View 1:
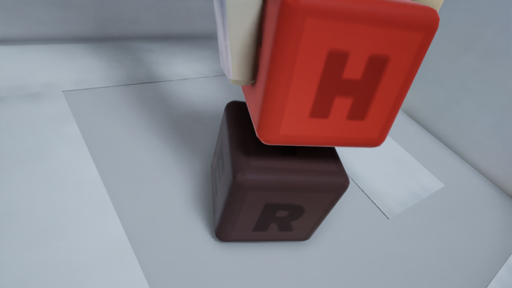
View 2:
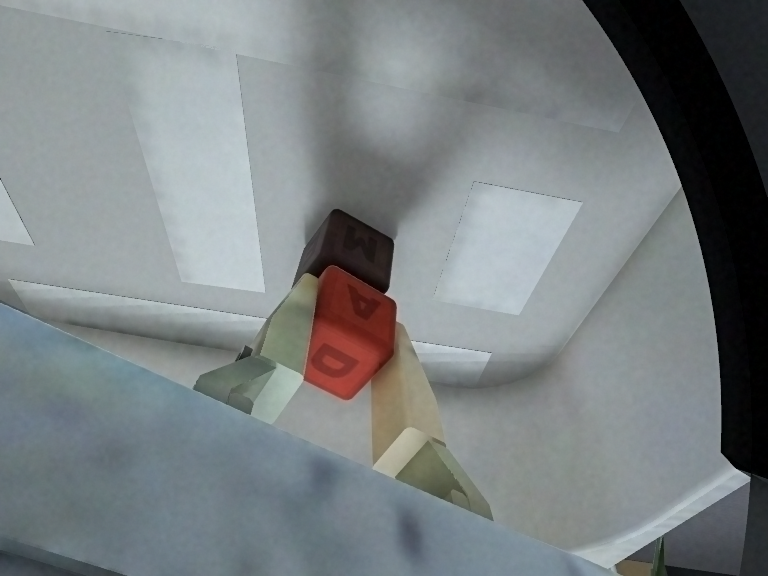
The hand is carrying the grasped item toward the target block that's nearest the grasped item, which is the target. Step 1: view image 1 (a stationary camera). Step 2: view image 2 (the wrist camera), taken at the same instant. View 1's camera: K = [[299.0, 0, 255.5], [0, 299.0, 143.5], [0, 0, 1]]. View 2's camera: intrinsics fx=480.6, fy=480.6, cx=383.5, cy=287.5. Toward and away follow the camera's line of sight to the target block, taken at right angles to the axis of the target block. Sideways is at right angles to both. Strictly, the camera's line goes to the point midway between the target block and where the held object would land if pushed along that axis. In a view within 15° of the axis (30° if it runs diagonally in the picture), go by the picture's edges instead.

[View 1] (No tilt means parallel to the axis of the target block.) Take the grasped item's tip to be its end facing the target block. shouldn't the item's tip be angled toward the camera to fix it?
no
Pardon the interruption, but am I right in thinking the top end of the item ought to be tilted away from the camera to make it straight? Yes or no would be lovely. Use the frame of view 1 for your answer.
No
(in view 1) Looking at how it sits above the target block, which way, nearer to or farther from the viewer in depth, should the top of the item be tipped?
Toward the viewer
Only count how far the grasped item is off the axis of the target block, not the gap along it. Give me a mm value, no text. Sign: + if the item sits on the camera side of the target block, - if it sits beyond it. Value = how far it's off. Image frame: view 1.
-3.2
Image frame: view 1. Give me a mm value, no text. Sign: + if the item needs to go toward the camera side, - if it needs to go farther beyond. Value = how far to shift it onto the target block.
3.2
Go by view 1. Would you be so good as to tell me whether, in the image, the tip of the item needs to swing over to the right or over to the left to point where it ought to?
It needs to swing 9° over to the left.
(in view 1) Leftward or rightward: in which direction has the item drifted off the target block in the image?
Rightward
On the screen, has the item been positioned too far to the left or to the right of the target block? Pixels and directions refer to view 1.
It has been positioned too far to the right.
